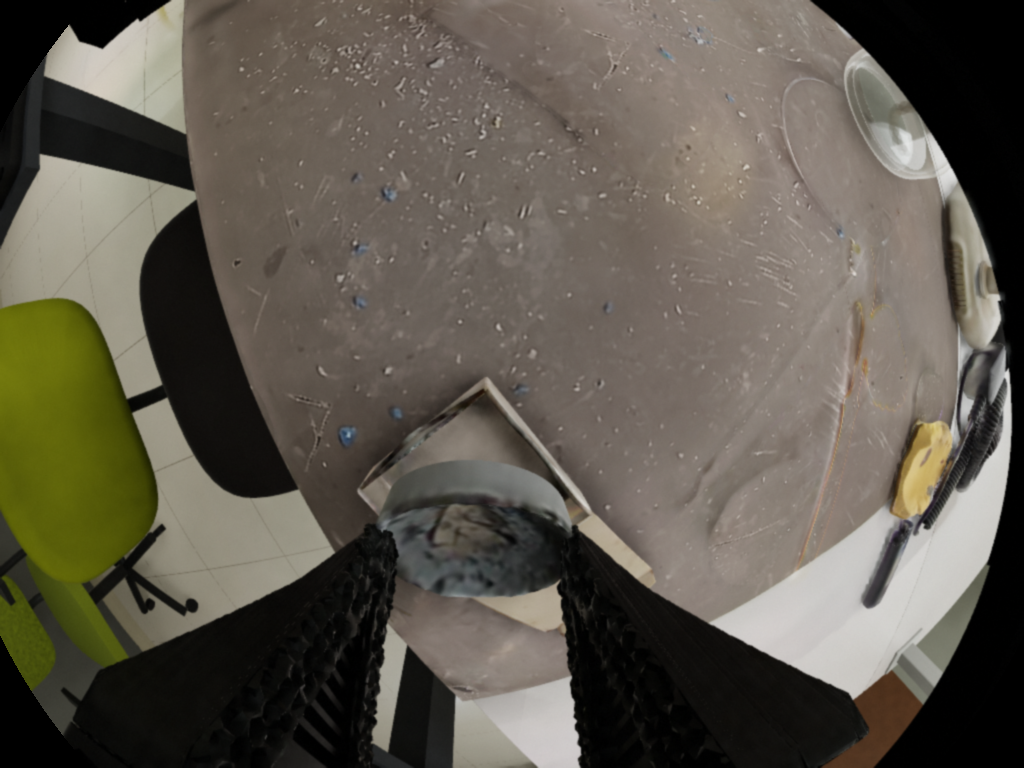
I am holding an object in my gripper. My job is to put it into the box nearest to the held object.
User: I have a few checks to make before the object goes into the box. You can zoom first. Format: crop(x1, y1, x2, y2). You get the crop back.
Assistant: crop(210, 260, 670, 720)
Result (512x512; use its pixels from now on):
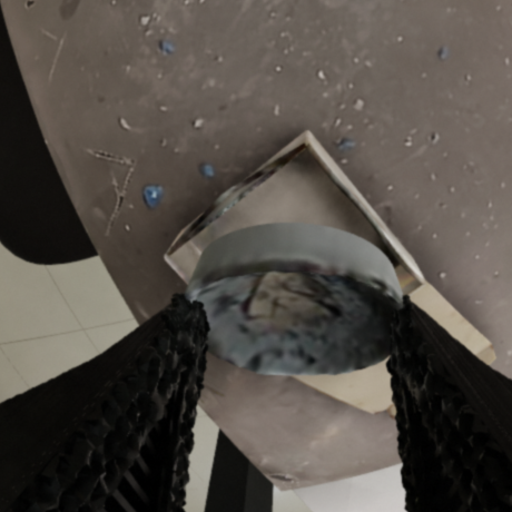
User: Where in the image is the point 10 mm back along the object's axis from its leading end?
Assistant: (294, 323)
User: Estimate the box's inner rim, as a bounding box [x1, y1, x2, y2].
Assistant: [166, 147, 423, 371]
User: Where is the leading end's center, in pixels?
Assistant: (295, 288)
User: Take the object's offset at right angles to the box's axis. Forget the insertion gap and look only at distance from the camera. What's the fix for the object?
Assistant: Move it away from the camera.
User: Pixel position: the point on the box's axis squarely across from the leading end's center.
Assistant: (294, 298)
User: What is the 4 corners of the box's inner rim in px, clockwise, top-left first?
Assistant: (166, 257), (307, 147), (423, 285), (288, 371)
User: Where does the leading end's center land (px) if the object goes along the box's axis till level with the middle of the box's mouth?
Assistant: (296, 266)
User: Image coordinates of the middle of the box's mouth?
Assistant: (295, 276)
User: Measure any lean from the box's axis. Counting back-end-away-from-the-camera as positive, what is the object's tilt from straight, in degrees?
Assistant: 22 degrees
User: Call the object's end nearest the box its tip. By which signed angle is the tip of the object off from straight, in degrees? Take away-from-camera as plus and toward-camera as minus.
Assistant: -22°
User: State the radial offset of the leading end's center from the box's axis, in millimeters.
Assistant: 3 mm
